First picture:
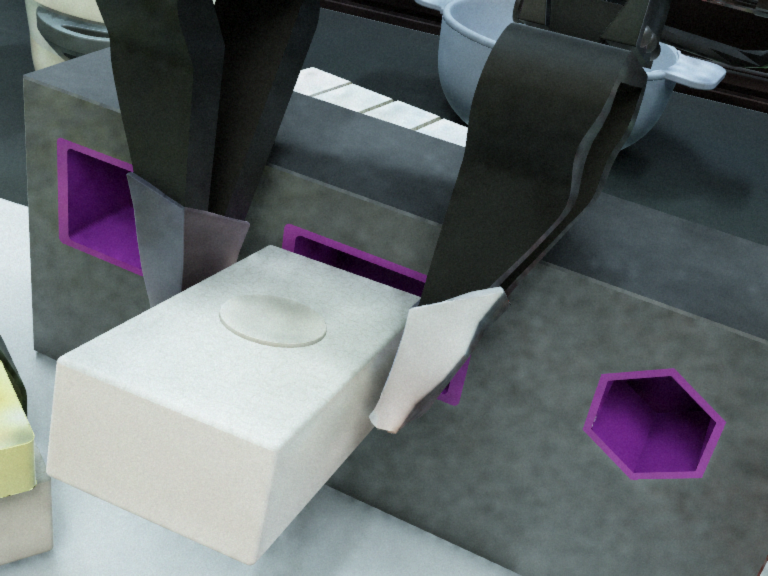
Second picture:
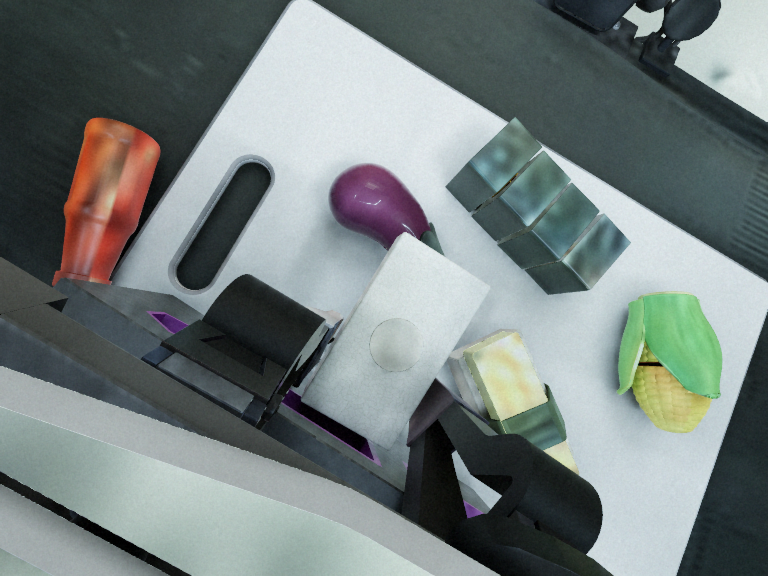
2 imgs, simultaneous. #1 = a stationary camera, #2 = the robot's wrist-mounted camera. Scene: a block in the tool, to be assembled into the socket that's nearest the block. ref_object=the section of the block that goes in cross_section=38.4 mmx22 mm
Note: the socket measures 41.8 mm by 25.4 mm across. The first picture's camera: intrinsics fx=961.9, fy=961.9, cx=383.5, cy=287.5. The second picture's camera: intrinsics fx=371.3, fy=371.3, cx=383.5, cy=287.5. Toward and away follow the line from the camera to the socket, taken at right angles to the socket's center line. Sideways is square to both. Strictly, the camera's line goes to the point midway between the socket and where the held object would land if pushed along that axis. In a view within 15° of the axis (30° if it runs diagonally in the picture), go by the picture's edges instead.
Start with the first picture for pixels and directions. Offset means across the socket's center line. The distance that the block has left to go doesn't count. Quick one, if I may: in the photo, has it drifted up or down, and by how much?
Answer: Up, 4.9 mm

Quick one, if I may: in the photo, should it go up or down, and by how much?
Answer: Down, 4.9 mm

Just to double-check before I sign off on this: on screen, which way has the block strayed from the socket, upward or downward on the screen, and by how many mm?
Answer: Upward, 4.9 mm

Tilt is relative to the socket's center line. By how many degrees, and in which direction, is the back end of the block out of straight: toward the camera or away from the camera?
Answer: 10°, toward the camera

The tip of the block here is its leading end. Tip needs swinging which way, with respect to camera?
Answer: Toward the camera.

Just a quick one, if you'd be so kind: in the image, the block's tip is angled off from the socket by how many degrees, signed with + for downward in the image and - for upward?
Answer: +2°

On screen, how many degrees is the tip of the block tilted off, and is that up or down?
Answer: 2°, down

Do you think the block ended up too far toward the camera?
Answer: No
